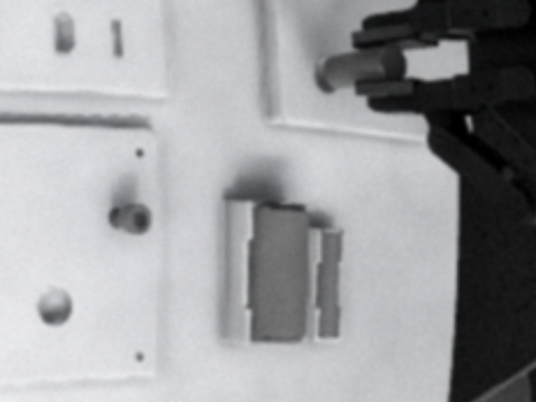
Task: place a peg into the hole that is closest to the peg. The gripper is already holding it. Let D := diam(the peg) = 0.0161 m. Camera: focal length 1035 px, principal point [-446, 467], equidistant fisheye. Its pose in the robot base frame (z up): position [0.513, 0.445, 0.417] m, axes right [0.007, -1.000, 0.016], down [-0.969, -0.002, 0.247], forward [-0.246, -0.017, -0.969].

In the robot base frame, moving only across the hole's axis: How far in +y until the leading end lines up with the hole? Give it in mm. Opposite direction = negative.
-6.1

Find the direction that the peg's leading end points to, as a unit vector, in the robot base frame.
[0.00, -0.19, -0.98]

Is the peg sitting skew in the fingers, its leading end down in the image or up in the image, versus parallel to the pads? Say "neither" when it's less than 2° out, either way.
neither

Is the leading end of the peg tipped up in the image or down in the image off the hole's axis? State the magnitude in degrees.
2° down

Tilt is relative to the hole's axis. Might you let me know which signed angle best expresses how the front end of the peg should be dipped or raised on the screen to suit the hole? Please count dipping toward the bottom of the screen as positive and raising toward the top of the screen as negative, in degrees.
-2°

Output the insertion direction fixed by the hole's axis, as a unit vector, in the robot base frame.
[0.00, 0.00, -1.00]

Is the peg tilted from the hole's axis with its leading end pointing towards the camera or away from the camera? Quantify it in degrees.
10° away

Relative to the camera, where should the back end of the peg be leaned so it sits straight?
Away from the camera

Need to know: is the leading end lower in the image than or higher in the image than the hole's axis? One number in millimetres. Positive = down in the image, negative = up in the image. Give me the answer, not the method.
-1.2

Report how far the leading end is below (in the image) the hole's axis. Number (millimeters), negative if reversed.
-1.2

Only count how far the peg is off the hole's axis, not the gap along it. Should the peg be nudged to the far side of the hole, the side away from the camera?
Yes

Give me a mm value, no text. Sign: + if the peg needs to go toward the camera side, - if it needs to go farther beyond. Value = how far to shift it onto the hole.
-6.0

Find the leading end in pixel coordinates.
[336, 72]

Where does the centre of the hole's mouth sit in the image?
[326, 76]

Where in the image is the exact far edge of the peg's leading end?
[349, 71]

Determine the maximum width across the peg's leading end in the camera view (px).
35

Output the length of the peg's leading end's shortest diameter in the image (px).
26

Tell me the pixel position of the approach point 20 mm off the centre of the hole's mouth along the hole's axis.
[353, 73]

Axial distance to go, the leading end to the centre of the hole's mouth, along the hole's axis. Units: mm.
14.0 mm

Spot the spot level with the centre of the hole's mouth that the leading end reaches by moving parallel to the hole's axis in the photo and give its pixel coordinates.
[317, 74]

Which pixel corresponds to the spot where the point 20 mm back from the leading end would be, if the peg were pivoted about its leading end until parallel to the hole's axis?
[364, 70]
